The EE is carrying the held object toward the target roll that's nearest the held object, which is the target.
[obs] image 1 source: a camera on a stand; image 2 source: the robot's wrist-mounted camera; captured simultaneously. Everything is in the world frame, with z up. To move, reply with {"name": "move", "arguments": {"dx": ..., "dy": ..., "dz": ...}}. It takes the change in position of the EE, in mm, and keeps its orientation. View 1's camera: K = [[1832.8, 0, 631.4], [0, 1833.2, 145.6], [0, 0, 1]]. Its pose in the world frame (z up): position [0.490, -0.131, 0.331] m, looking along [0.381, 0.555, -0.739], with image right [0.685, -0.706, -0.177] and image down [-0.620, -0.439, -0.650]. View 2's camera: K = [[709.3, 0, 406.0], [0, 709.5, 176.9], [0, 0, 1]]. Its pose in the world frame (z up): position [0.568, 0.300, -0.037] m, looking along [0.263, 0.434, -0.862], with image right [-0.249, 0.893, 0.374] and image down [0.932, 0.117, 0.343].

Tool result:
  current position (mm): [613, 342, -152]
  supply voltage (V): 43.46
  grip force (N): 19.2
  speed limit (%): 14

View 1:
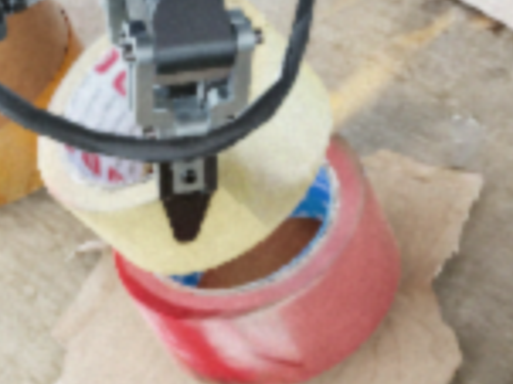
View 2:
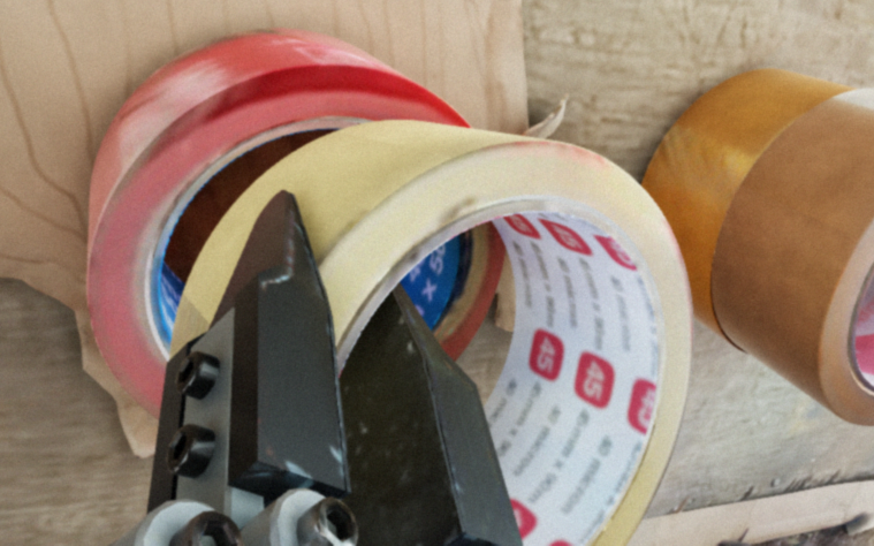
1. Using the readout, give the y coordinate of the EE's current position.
342
